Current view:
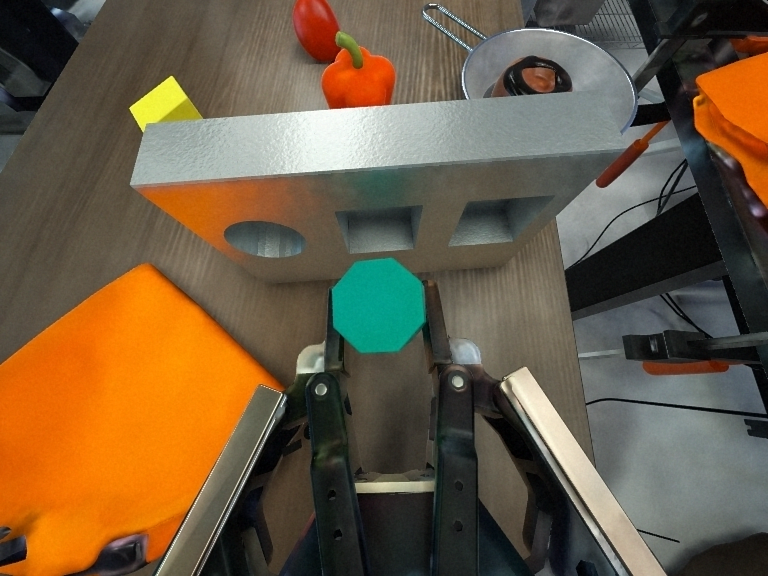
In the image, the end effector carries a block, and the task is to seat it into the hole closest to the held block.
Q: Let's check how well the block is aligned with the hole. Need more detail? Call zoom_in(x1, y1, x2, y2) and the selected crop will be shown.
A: zoom_in(280, 180, 480, 380)
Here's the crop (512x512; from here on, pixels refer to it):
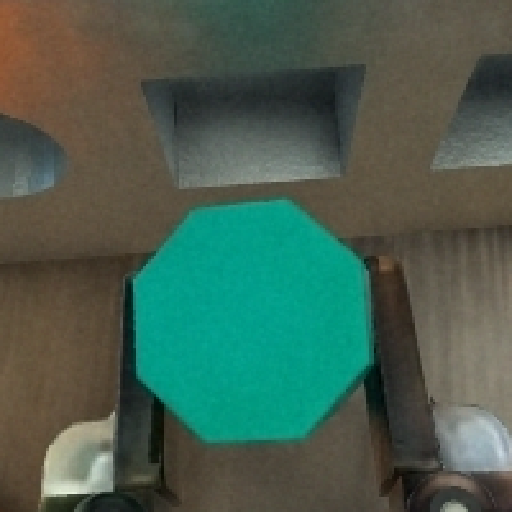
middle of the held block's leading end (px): (266, 226)
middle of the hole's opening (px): (257, 135)
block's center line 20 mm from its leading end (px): (272, 334)
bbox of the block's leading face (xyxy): [183, 196, 328, 247]
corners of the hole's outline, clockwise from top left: (139, 80), (366, 63), (344, 176), (176, 189)
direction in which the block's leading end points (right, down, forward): [-0.06, -0.99, 0.12]
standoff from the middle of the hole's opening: 18.7 mm
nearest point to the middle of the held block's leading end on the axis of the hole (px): (264, 225)
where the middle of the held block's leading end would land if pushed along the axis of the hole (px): (259, 136)

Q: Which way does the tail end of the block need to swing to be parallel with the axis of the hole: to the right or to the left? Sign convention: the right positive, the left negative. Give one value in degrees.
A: 1.0

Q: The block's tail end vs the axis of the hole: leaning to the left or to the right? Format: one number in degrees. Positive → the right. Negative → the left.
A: -1.0

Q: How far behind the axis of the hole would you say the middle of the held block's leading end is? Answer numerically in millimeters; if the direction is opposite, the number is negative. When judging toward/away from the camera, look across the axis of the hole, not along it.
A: 0.3

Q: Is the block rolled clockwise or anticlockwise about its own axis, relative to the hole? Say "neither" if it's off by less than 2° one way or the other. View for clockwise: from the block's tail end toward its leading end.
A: anticlockwise

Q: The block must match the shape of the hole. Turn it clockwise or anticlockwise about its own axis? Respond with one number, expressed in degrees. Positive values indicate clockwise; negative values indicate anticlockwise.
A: 11.5

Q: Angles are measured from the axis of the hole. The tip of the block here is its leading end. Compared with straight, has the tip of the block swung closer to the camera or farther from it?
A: closer

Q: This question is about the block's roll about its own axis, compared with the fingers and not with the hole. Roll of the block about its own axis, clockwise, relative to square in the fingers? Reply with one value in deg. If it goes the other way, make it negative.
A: -11.8
